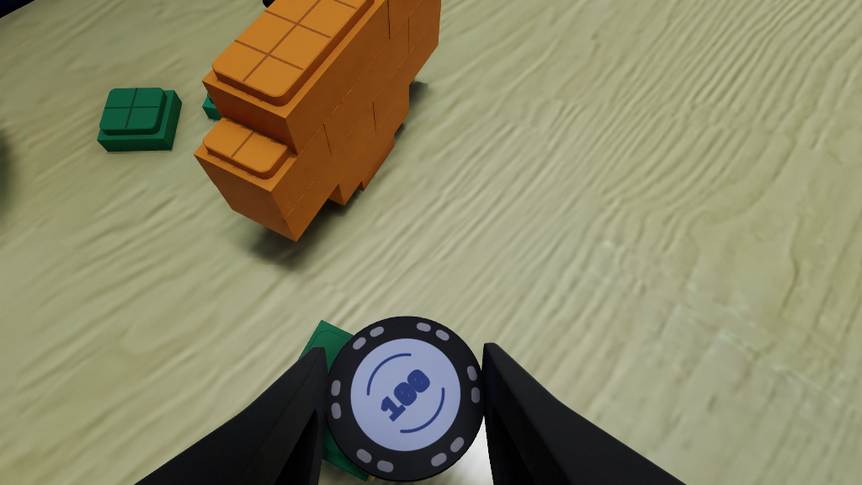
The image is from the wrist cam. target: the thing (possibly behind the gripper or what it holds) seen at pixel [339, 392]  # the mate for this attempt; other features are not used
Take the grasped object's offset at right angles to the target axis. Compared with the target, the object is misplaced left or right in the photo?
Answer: Right

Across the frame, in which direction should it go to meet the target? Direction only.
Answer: left

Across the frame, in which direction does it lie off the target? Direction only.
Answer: right

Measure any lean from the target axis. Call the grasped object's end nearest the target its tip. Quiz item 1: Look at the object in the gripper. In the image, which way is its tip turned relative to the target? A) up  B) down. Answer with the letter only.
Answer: B

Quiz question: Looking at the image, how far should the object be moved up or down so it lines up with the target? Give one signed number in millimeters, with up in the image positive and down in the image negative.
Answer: +1 mm

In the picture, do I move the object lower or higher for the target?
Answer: Move it higher in the picture.
